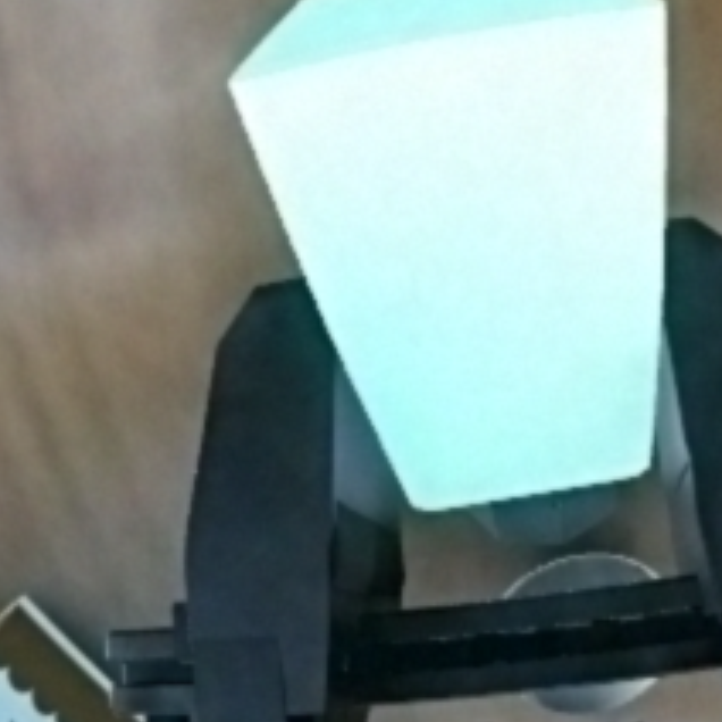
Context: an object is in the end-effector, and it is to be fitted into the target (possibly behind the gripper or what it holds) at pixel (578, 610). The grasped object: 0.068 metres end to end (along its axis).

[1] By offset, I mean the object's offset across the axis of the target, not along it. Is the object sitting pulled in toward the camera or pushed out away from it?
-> Pushed out away from the camera, 4 mm.

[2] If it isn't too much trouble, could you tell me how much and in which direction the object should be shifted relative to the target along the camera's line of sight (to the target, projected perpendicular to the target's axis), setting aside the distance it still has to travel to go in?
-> 4 mm toward the camera

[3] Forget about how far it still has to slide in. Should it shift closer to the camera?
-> Yes

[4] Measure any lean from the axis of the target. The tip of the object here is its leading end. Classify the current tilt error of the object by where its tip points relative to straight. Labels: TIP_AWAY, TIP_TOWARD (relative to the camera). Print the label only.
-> TIP_AWAY

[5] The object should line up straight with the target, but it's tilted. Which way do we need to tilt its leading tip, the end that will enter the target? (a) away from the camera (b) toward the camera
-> b

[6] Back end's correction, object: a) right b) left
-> b
